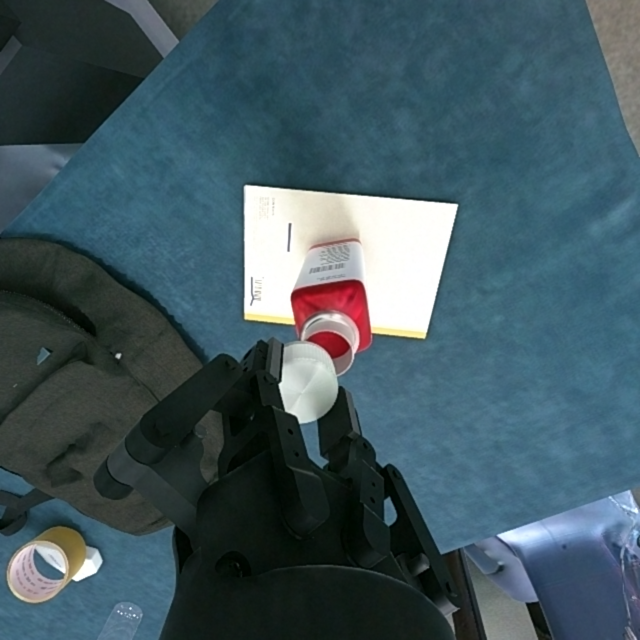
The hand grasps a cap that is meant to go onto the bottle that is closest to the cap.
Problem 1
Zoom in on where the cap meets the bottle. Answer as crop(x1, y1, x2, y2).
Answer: crop(240, 280, 400, 440)
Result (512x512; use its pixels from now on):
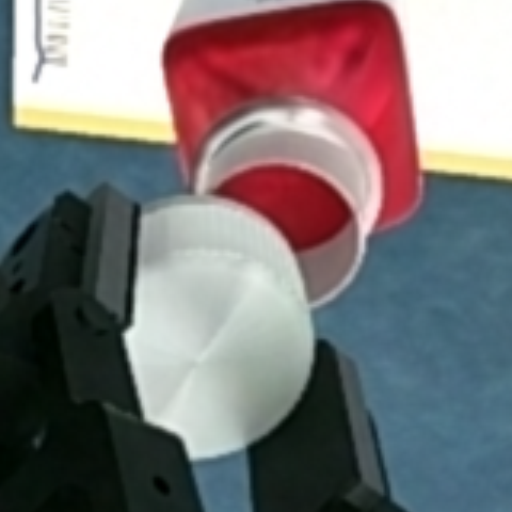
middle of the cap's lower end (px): (187, 299)
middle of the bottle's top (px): (277, 239)
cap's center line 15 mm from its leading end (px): (195, 344)
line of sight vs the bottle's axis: 31.0°
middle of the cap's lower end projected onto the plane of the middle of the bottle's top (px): (205, 229)

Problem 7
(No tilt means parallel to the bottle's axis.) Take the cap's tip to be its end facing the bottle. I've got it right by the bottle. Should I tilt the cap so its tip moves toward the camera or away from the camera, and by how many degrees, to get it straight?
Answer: Tip toward the camera, 6.0°

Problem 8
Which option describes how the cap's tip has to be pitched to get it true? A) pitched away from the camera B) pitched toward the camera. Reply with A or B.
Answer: B
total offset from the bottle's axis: 14.2 mm
